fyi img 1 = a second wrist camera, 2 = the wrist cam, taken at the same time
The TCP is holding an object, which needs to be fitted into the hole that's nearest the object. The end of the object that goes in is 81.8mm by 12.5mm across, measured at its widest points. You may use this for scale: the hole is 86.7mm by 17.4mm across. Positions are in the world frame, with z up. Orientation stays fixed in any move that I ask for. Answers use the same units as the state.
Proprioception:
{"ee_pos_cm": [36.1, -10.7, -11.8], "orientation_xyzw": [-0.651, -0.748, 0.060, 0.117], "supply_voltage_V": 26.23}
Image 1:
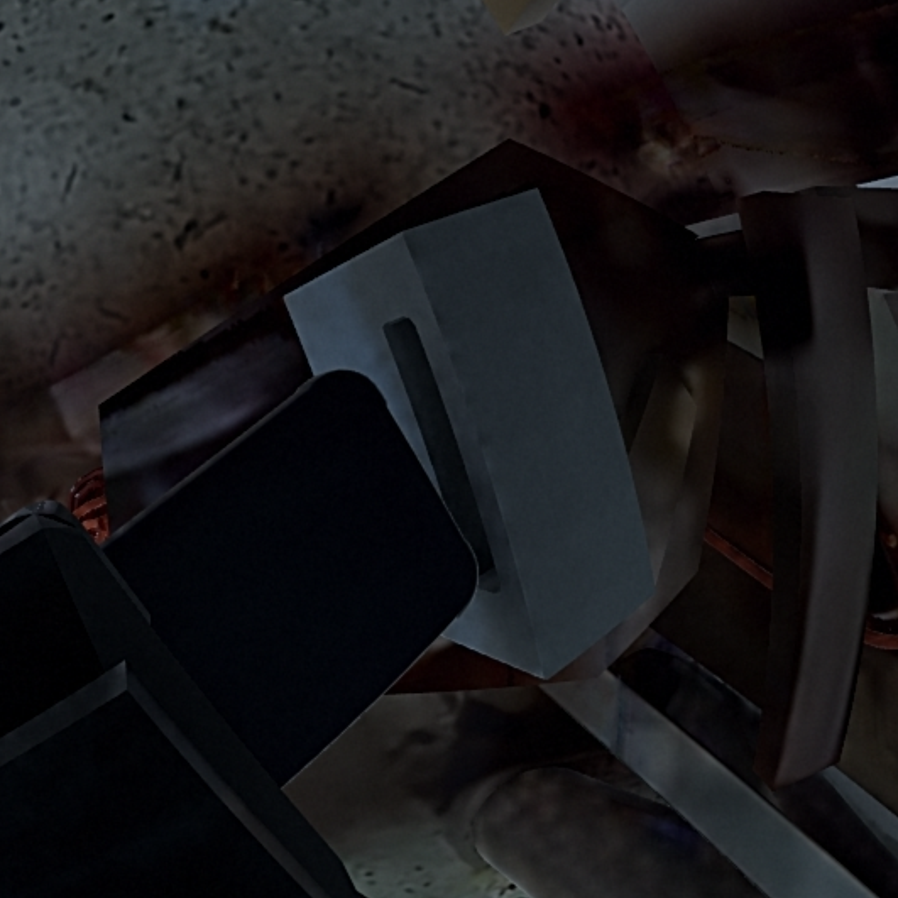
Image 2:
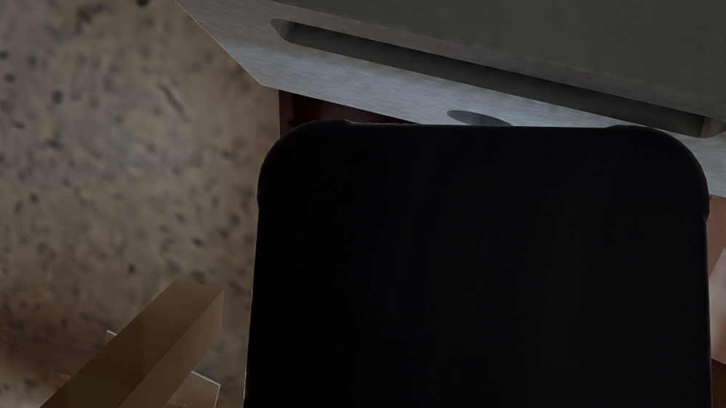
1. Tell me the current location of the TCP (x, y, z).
[36.1, -10.7, -11.8]
